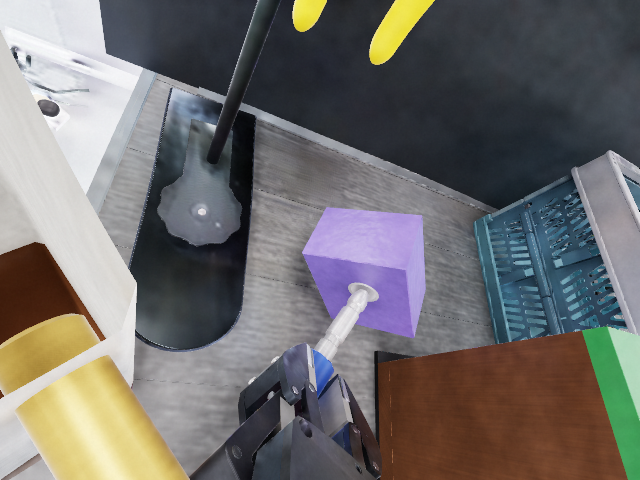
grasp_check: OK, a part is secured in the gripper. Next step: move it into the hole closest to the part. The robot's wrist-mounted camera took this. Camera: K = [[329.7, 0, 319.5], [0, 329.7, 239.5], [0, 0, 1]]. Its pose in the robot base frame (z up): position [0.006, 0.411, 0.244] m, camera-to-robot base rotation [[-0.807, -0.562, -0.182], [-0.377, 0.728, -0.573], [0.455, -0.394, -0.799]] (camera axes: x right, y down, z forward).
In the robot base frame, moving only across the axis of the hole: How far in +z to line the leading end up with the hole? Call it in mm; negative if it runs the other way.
-4.0
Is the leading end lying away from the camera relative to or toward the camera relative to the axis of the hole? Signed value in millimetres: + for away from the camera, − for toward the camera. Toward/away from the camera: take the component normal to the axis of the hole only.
-4.2
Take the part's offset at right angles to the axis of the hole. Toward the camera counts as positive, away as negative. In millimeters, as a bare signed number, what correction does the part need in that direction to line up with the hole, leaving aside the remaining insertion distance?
-4.2
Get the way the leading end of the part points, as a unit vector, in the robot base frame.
[-0.19, -0.98, 0.07]
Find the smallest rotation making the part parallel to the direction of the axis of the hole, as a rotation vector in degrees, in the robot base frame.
[4, 0, 11]
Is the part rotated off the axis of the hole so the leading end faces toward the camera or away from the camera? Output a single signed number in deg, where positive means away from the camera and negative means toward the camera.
1
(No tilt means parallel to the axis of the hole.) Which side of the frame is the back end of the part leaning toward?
Left
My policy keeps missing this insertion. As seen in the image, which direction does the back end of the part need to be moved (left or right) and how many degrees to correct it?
Right, 12 degrees
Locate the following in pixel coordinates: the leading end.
[364, 292]
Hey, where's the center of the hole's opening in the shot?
[363, 292]
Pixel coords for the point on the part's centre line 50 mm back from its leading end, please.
[323, 353]
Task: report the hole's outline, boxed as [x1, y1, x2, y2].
[350, 284, 375, 299]
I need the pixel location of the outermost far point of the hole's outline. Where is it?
[361, 298]
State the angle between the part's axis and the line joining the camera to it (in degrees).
60 degrees
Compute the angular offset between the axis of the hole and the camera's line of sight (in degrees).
60 degrees
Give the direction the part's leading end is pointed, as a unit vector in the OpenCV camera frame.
[0.55, -0.63, 0.54]
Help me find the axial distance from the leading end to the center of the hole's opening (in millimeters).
2.3 mm
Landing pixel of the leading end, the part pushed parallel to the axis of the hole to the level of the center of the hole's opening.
[365, 289]
